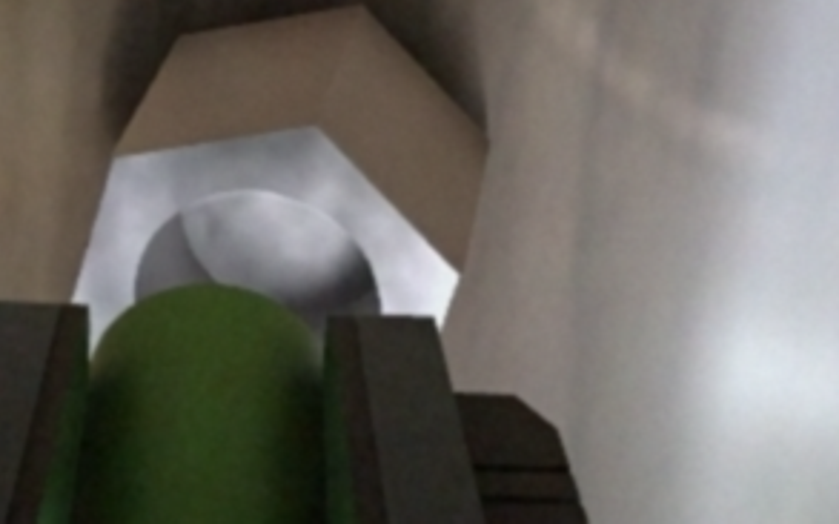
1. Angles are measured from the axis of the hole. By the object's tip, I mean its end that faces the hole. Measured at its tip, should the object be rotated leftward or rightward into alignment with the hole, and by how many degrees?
Rightward, 11°
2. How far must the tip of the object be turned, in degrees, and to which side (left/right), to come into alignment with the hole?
11 degrees, right
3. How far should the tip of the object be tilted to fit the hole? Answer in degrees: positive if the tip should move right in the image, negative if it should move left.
+11°
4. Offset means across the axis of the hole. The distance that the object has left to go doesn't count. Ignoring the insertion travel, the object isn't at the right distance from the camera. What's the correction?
Move it farther from the camera.
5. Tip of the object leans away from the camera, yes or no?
No
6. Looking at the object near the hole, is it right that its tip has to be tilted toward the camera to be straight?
No
